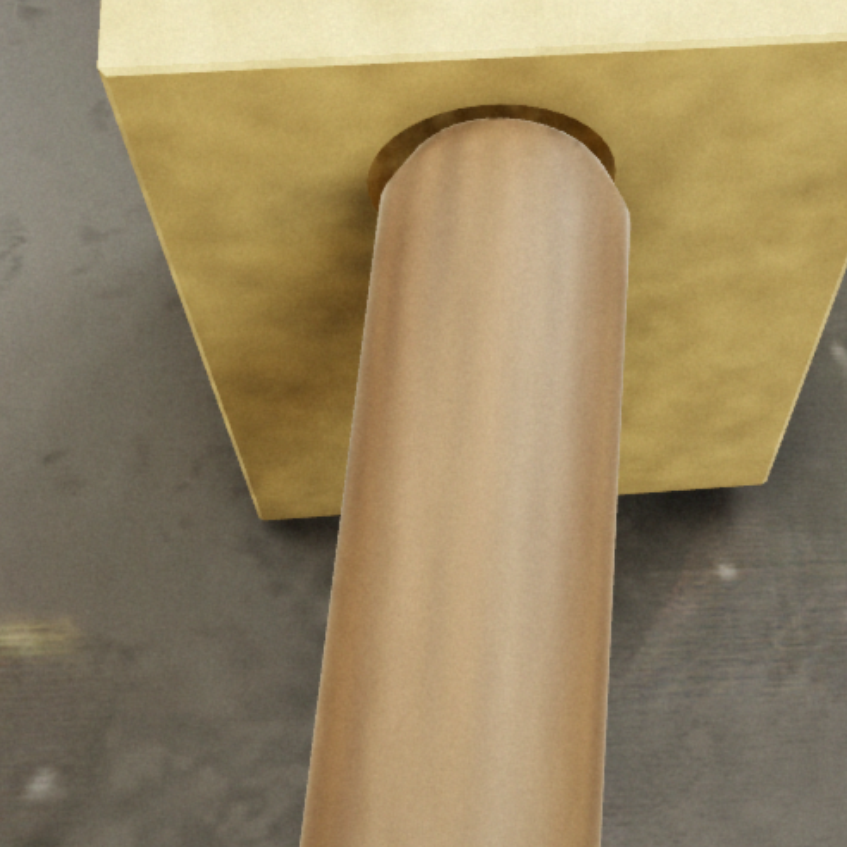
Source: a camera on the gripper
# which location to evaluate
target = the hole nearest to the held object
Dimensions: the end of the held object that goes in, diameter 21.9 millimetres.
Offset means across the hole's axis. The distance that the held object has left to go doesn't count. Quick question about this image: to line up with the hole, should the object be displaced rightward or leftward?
It should be displaced leftward.
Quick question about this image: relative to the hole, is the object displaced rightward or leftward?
It's displaced rightward.
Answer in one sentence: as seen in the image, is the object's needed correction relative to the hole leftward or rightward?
Its needed correction is leftward.
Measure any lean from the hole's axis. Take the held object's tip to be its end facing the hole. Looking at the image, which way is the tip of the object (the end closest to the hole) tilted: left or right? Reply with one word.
right
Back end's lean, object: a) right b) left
b
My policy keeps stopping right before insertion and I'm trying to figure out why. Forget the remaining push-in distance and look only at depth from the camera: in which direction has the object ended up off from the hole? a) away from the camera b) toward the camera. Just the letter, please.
b
